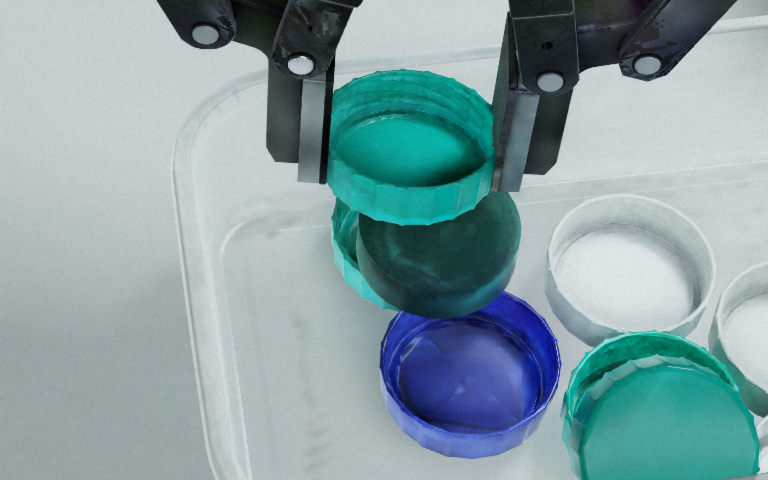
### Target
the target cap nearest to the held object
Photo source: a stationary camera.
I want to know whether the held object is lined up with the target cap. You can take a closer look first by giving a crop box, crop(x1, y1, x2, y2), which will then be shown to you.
crop(90, 0, 560, 470)
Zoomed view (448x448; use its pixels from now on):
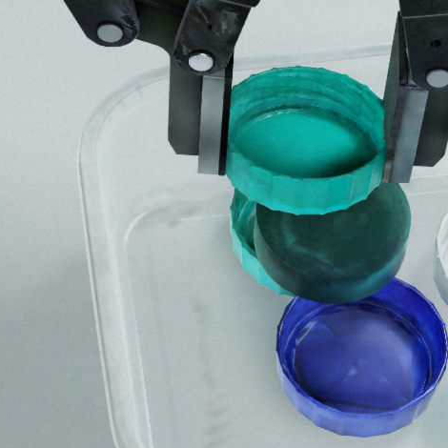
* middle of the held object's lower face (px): (301, 159)
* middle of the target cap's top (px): (333, 212)
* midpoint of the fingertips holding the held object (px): (301, 149)
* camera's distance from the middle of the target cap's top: 39.0 cm
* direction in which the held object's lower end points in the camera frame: [-0.07, 0.70, 0.71]

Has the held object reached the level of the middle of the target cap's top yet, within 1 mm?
no
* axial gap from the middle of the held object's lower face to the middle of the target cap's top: 13.3 mm
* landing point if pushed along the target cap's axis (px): (298, 191)

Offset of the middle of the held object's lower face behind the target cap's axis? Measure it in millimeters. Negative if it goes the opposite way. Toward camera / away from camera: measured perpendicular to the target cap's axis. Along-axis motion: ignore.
4.9

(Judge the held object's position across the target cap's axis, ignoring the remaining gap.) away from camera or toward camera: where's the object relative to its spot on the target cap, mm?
away from camera, 4.9 mm

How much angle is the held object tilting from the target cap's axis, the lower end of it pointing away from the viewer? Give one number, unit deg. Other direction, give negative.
-11

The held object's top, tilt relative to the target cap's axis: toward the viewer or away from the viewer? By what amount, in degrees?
11 deg away

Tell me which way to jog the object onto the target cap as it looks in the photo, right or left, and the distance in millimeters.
Right, 9.2 millimeters

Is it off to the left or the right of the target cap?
left
